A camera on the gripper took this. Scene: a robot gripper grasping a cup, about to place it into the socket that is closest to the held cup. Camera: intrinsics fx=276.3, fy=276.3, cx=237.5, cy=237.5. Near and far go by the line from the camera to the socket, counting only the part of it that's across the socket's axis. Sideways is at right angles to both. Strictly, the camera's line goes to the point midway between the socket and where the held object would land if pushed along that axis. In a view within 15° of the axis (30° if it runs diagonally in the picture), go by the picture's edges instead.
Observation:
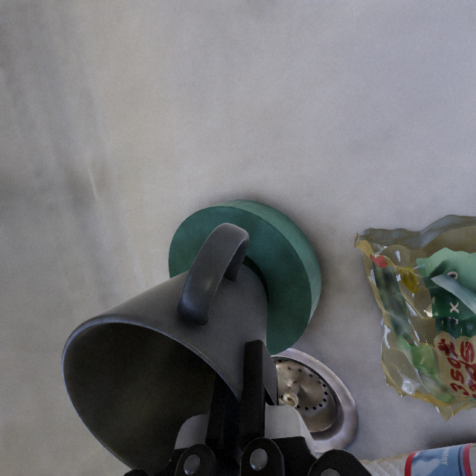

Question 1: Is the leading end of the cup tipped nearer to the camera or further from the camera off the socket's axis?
Further

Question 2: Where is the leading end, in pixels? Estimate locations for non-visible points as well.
[228, 294]

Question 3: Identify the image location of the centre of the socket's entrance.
[230, 286]

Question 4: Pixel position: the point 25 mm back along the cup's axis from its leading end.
[215, 313]

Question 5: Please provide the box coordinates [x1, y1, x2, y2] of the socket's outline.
[196, 247, 268, 323]

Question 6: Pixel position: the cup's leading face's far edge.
[206, 314]

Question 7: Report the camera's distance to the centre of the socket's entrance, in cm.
21.3 cm

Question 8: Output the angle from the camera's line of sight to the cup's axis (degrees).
36

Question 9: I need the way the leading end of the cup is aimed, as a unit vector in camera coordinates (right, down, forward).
[0.30, -0.31, 0.90]

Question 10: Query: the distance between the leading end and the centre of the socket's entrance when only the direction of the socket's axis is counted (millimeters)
7.5

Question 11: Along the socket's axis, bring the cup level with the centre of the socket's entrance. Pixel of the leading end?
[233, 289]
